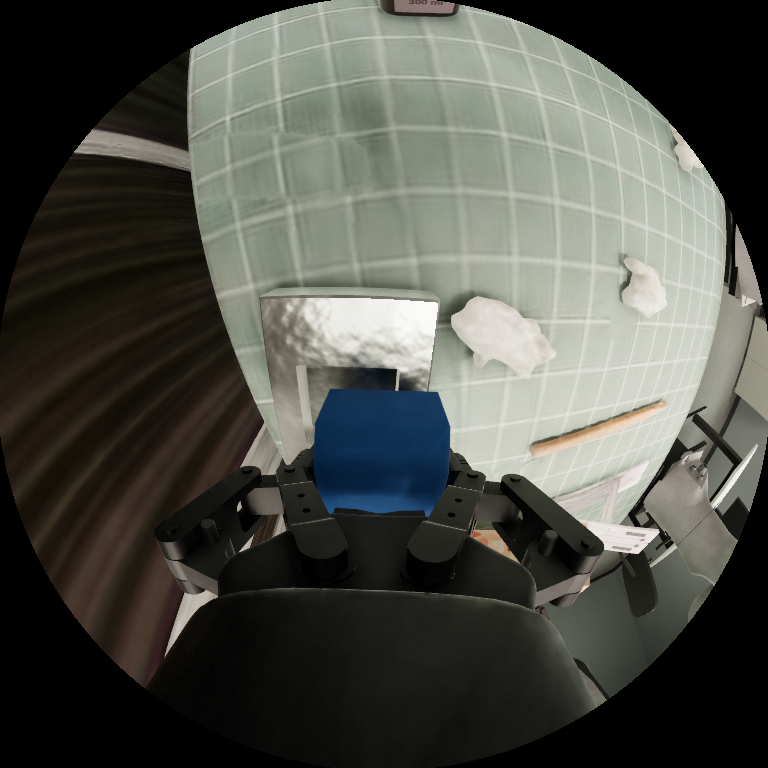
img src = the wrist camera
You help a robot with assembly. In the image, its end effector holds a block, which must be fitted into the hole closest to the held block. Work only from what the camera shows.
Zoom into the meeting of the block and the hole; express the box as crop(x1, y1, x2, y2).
crop(240, 300, 560, 620)
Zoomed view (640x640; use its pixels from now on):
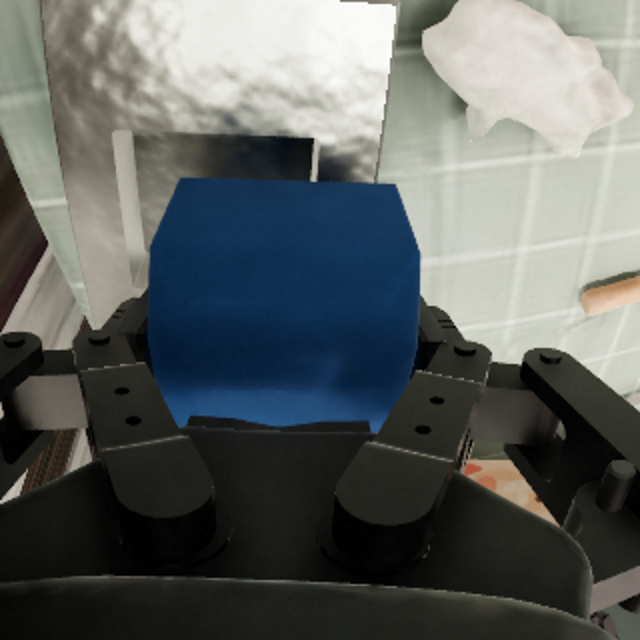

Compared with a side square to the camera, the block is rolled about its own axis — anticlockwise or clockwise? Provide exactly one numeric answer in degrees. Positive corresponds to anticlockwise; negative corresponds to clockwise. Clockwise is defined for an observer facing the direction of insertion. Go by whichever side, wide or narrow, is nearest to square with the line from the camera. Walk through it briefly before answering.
Across its leading end, its midline runs from (185, 266) to (385, 272)
Square to the camera, that would run from (185, 266) to (385, 273)
So it's rolled about 1° anticlockwise
Answer: 1

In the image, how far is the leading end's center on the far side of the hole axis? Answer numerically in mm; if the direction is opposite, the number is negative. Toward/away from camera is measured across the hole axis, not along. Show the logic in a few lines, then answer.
Leading end at (285, 271), hole at (215, 221)
Gap along the axis ≈ 19.4 mm
Pushed straight in, it lands at (285, 234)
Its miss has a component of 6.1 px further from the camera
Scale that way ≈ 2.38 px/mm
Offset = 6.1 / 2.38 = 2.6 mm
Answer: 2.6

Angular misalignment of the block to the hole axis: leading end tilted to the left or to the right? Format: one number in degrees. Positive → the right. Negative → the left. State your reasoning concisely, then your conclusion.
Leading end at (285, 271)
50 mm back along its center line: (281, 391)
If it were straight, that would be at (285, 400)
The difference has a component of 5.9 px to the left
At about 4.13 px/mm, that's 5.9 / 4.13 = 1.4 mm
Its back end leans asin(1.4 / 50) = 2° that way, so its leading end points to the right
Answer: 2

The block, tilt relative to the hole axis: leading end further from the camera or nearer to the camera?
Further

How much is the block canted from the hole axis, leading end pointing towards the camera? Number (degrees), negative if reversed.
-4

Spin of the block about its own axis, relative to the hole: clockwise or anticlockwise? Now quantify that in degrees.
1° anticlockwise
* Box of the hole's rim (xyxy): [111, 130, 320, 296]
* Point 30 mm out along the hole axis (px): (204, 279)
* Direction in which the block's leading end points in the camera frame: [0.02, -0.42, 0.91]
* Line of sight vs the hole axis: 35°
